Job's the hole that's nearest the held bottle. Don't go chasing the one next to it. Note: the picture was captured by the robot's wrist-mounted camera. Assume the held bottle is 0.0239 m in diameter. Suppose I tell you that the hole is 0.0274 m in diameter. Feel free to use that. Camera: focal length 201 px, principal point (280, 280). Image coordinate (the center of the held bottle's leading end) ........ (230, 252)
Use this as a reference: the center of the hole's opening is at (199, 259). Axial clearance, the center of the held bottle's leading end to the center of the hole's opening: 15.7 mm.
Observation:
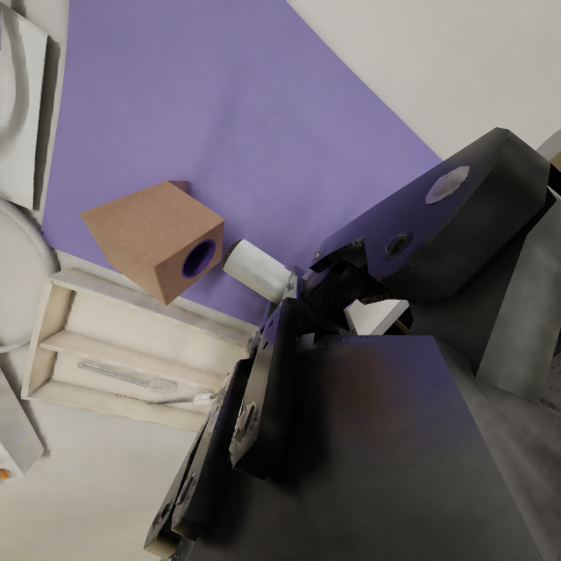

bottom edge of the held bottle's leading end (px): (220, 267)
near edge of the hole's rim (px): (189, 253)
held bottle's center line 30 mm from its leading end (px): (270, 278)
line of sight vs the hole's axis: 64 degrees
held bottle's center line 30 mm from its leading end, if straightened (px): (269, 279)
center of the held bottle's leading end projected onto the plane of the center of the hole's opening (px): (211, 239)
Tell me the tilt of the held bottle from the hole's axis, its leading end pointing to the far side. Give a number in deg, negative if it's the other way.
-8
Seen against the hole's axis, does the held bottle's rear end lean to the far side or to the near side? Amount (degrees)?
far side, 8 degrees
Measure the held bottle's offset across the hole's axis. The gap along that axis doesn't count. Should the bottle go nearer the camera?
No
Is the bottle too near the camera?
Yes
